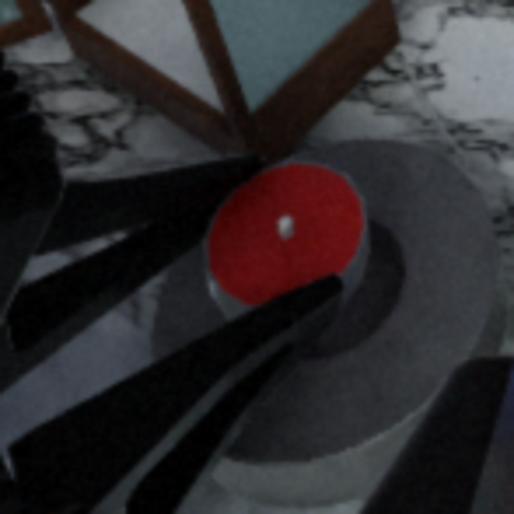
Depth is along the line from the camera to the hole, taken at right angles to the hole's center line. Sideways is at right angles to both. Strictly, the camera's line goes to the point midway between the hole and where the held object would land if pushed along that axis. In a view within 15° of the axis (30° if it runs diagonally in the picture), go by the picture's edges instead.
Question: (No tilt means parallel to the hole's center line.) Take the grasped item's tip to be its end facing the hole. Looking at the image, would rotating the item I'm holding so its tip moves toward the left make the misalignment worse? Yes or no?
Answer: Yes
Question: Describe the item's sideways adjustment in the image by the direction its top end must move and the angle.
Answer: Left, 4°
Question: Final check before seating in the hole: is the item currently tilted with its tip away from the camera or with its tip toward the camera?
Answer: It is tilted with its tip 7° away from the camera.
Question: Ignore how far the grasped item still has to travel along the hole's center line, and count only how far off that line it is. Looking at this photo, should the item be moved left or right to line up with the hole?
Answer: It should be moved right.
